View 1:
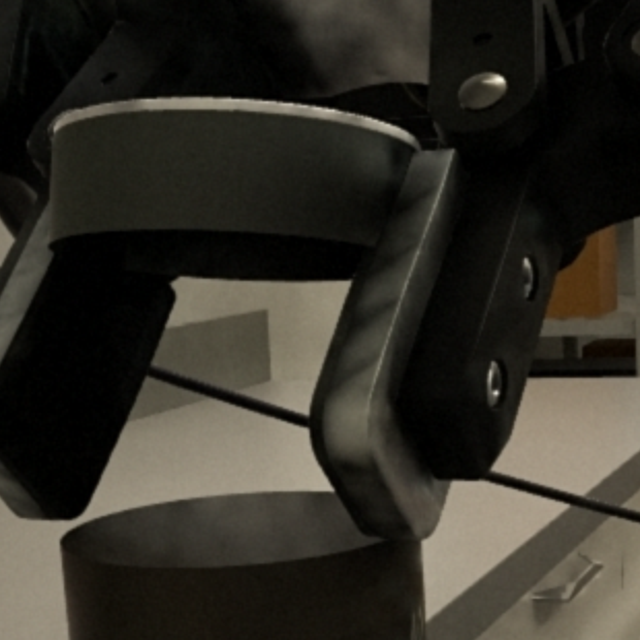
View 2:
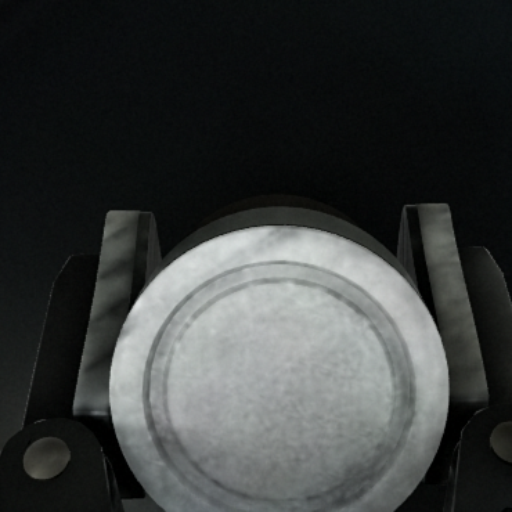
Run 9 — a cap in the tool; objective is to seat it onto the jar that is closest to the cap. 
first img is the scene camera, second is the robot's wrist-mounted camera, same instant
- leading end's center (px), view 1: (233, 258)
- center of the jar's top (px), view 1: (241, 523)
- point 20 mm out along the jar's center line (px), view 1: (229, 345)
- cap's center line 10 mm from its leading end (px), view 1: (237, 168)
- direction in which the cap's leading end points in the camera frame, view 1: [-0.04, 1.00, 0.00]
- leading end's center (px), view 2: (279, 358)
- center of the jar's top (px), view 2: (277, 317)
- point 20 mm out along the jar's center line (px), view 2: (277, 331)
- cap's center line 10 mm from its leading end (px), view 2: (279, 385)
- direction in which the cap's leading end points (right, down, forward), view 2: [0.00, -0.14, 0.99]
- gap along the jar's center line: 29.4 mm
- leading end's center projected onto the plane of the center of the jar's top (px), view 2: (279, 332)
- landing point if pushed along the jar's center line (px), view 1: (249, 519)

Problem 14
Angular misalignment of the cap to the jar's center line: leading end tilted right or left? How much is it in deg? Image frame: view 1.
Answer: 5.9 deg left

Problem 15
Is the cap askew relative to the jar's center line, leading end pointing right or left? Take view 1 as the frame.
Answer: left

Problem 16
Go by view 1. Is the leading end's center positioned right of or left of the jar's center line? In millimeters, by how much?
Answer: 1.0 mm right

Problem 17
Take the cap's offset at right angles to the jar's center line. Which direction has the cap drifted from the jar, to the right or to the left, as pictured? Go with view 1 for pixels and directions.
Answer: It has drifted to the right.

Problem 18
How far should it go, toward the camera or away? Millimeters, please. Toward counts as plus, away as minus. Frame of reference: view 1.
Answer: +2.3 mm

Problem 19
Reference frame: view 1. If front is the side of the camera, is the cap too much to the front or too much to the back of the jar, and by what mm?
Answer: Too much to the back, 2.3 mm.

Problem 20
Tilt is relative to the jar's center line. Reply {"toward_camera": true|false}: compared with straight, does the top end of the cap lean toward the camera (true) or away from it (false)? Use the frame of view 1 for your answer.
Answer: {"toward_camera": false}

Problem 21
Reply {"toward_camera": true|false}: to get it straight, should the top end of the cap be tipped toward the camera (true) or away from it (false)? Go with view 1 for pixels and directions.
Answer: {"toward_camera": true}

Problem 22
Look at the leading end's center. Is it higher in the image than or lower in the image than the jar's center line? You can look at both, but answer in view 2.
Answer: lower

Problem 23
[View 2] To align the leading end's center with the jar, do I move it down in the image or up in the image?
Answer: up
